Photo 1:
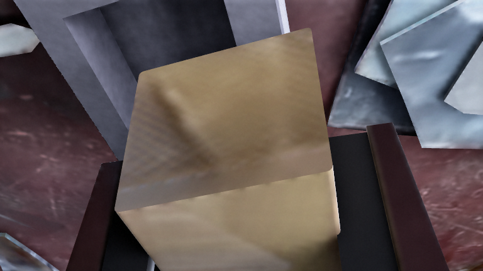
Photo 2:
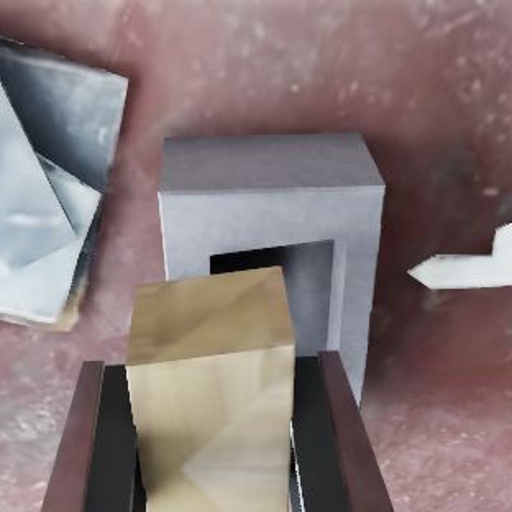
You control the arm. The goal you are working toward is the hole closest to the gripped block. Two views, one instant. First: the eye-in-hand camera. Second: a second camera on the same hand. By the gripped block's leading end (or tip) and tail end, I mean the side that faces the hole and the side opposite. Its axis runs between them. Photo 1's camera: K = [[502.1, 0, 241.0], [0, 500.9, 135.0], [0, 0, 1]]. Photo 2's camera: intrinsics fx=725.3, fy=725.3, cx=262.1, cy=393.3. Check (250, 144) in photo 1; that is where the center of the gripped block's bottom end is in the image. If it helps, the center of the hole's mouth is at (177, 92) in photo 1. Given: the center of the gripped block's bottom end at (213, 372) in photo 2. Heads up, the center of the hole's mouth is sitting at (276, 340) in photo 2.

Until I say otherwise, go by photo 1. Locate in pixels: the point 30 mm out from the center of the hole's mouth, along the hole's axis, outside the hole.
(165, 205)
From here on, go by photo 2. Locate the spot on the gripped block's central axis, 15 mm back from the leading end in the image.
(214, 415)
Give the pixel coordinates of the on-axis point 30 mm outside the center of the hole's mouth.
(288, 419)
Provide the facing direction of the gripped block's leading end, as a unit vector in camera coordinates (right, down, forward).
[-0.07, -0.63, 0.78]
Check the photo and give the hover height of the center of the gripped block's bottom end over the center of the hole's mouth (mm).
16
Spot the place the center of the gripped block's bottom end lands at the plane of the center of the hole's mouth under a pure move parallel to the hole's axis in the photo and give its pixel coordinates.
(212, 333)
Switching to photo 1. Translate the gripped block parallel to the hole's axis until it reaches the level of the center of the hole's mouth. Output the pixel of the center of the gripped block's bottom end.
(249, 89)
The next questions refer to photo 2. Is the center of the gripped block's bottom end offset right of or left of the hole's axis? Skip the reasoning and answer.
Left
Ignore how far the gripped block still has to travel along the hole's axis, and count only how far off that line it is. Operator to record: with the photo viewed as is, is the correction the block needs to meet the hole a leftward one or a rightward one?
Rightward
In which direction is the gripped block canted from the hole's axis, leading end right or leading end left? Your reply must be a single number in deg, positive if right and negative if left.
0
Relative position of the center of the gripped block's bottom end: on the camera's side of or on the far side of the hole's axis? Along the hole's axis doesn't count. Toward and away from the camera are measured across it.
Camera's side
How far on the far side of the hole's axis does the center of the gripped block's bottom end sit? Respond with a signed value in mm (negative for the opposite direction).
-4
